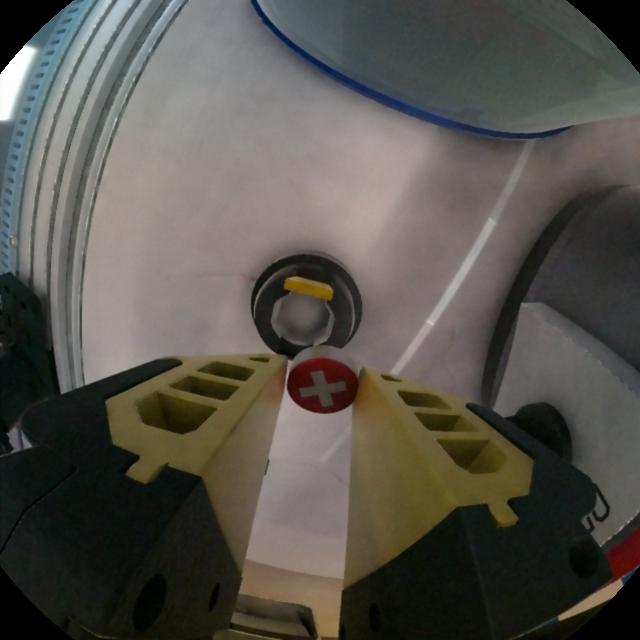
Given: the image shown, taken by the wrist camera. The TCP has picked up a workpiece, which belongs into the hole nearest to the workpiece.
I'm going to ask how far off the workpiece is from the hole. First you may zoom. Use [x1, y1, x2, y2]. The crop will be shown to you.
[240, 260, 410, 430]
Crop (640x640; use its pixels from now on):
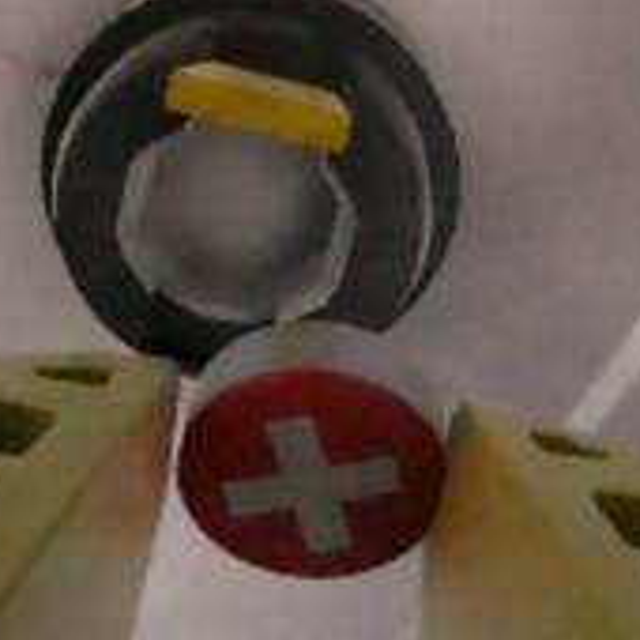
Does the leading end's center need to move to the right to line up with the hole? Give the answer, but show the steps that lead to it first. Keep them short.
Leading end at (316,426), hole at (231,245)
Gap along the axis ≈ 31.0 mm
Pushed straight in, it lands at (329,269)
Its miss has a component of 101.3 px to the right
Scale that way ≈ 8.96 px/mm
Offset = 101.3 / 8.96 = 11.3 mm
Answer: No
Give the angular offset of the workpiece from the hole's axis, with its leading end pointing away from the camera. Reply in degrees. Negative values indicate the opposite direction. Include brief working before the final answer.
If it were straight, the workpiece would be seen about 34° from end-on
It's seen about 38° from end-on
Its tail end leans 38 - 34 = 4° further from the camera, so its leading end points nearer to the camera
Answer: -4
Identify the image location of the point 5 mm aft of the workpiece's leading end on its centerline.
(313,464)
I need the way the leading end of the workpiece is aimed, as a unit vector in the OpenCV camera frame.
[0.07, -0.45, 0.89]
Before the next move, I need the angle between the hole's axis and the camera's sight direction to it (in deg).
26 deg
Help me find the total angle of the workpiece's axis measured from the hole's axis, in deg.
4 deg
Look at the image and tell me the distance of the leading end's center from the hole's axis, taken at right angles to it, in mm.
11.3 mm
